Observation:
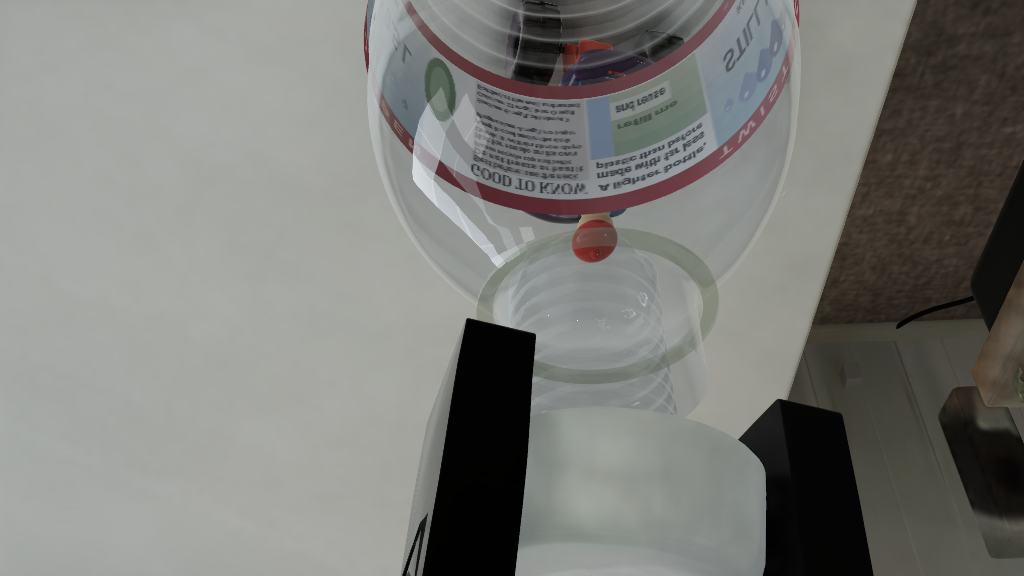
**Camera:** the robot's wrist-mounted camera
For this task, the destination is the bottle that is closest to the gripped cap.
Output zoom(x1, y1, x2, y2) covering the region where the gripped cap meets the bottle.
zoom(420, 166, 830, 576)
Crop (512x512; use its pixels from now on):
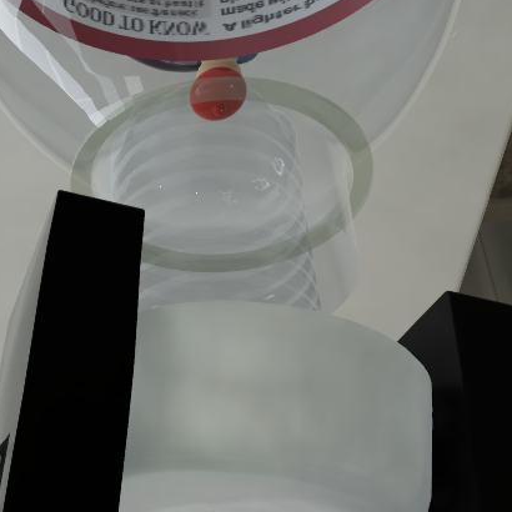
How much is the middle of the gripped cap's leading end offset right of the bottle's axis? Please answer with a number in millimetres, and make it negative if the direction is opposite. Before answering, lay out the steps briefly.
Leading end at (252, 374), bottle at (228, 279)
Gap along the axis ≈ 8.0 mm
Pushed straight on, it lands at (245, 292)
Its miss has a component of 15.2 px right
Scale that way ≈ 11.58 px/mm
Offset = 15.2 / 11.58 = 1.3 mm
Final answer: 1.3
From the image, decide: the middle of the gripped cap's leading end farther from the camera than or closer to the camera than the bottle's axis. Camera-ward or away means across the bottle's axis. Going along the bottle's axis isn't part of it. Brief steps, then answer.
Leading end at (252, 374), bottle at (228, 279)
Gap along the axis ≈ 8.0 mm
Pushed straight on, it lands at (245, 292)
Its miss has a component of 14.3 px farther from the camera
Scale that way ≈ 6.39 px/mm
Offset = 14.3 / 6.39 = 2.2 mm
Final answer: Farther
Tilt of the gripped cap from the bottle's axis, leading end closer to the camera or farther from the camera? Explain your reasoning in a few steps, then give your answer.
If it were straight, the gripped cap would be seen about 61° from end-on
It's seen about 68° from end-on
Its back end leans 68 - 61 = 7° farther from the camera, so its leading end points closer to the camera
Final answer: Closer
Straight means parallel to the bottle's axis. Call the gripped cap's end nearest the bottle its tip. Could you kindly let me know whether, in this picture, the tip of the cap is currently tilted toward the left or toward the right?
The tip is tilted toward the right.
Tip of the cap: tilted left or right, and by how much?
Right by 8°
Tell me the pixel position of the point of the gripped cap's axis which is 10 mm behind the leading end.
(245, 495)
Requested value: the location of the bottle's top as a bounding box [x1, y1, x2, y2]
[100, 199, 361, 345]
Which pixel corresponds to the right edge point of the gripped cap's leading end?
(430, 386)
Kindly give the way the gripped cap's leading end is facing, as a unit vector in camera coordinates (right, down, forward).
[0.13, -0.83, 0.54]
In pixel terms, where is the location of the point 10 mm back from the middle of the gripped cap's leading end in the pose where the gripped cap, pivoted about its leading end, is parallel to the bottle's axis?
(263, 490)
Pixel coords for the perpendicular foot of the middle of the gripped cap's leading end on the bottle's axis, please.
(235, 361)
